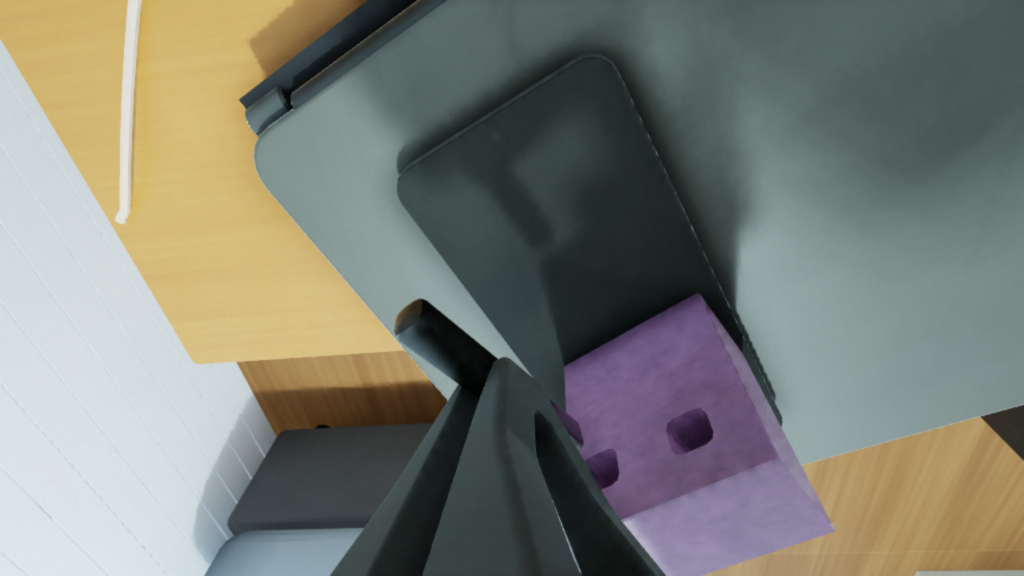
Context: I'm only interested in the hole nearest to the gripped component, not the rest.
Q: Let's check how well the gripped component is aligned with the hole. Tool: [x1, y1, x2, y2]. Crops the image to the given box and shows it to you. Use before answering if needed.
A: [530, 380, 650, 500]
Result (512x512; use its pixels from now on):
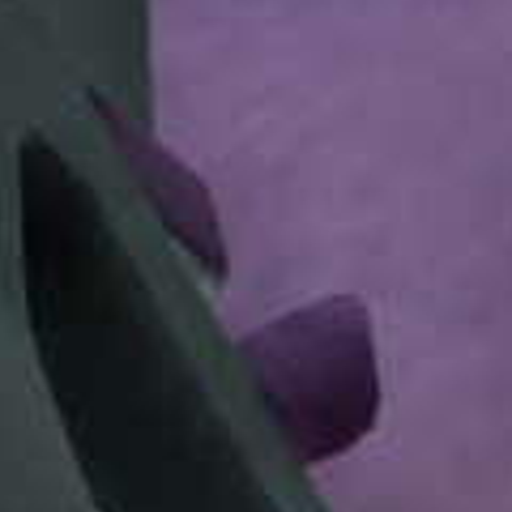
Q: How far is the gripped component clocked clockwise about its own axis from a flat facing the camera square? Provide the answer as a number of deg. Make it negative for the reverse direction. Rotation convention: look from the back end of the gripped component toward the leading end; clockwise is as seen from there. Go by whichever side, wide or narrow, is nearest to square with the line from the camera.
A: 32
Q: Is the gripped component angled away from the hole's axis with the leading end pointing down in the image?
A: No
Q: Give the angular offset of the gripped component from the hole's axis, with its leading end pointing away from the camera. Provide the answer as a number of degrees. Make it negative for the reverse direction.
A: 10
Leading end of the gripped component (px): (171, 257)
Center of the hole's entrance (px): (298, 387)
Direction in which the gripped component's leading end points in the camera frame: [0.61, 0.58, 0.53]
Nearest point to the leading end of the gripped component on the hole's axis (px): (171, 264)
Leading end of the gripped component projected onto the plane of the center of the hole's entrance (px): (297, 380)
